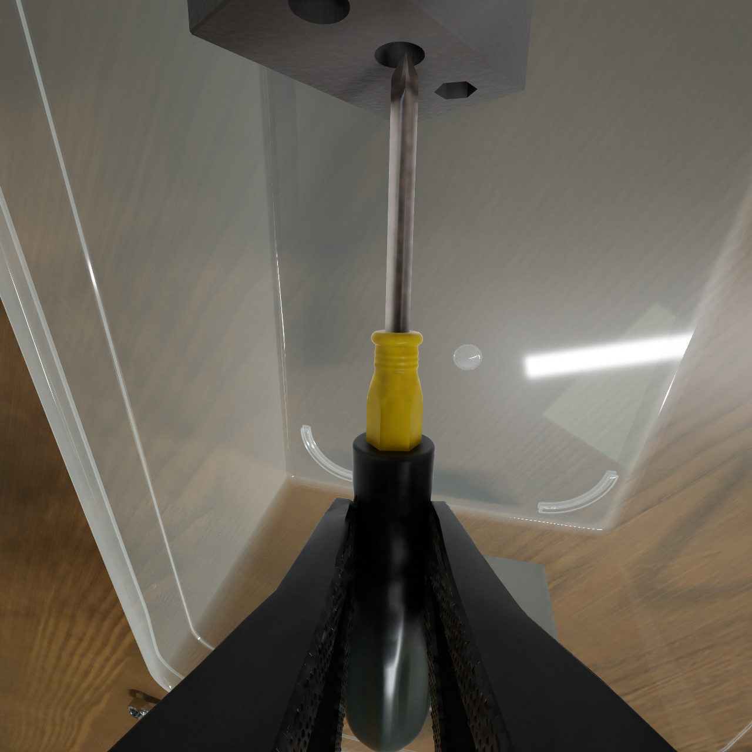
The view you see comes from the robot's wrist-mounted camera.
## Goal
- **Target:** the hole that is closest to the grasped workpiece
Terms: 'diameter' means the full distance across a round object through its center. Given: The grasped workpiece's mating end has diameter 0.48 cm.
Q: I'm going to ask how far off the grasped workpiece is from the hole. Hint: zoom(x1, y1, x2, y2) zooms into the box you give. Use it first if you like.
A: zoom(260, 0, 580, 320)
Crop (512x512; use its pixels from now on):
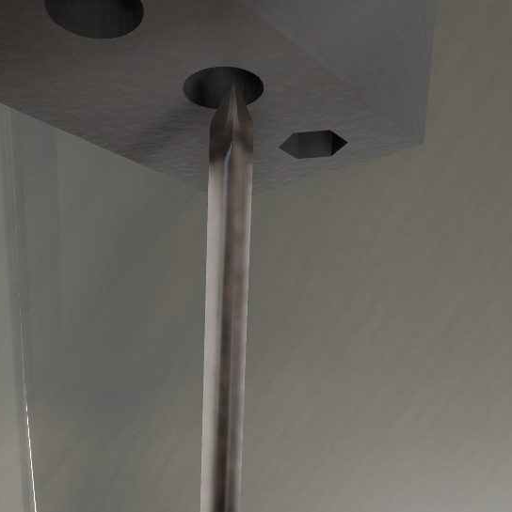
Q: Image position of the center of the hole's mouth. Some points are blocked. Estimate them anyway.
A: [223, 89]
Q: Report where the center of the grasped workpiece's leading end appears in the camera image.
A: [233, 86]
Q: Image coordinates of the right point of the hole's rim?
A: [263, 89]
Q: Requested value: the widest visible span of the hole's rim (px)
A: 81 px
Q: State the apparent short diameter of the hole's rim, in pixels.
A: 43 px
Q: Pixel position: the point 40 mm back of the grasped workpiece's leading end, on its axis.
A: [221, 462]
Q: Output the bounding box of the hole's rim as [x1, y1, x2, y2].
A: [182, 66, 263, 109]
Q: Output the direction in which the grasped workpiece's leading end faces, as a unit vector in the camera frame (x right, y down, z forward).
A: [0.02, -0.98, -0.21]
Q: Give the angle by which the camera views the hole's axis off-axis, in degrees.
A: 65°
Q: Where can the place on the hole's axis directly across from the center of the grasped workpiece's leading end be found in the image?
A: [222, 101]
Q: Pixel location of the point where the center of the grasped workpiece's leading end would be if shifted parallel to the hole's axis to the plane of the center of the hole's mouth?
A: [233, 73]
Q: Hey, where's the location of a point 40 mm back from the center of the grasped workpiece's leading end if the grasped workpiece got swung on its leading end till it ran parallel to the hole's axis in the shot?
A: [221, 462]
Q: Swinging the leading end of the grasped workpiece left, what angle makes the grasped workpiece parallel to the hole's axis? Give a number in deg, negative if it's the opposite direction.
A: 0
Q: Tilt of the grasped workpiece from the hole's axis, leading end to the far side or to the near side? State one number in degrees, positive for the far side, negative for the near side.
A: 1
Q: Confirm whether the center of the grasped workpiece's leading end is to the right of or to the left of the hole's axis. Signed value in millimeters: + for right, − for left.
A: 1.1
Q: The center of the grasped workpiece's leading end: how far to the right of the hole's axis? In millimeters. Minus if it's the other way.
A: 1.1
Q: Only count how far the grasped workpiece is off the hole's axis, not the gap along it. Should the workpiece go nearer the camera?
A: No
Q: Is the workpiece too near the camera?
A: Yes
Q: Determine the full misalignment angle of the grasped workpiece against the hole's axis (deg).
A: 1°
